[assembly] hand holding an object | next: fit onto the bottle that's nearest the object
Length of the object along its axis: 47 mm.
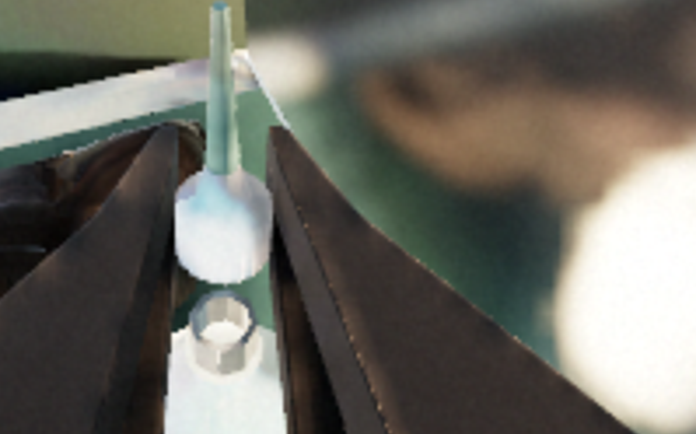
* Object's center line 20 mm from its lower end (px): (222, 156)
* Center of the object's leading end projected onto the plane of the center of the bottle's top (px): (224, 306)
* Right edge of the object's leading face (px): (272, 242)
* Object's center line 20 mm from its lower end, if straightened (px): (223, 155)
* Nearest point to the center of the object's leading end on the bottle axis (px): (222, 256)
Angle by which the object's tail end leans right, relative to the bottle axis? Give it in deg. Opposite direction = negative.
0
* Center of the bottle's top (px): (223, 319)
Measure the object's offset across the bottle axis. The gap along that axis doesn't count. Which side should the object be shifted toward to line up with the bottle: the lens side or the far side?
the lens side
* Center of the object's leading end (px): (223, 243)
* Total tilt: 0°
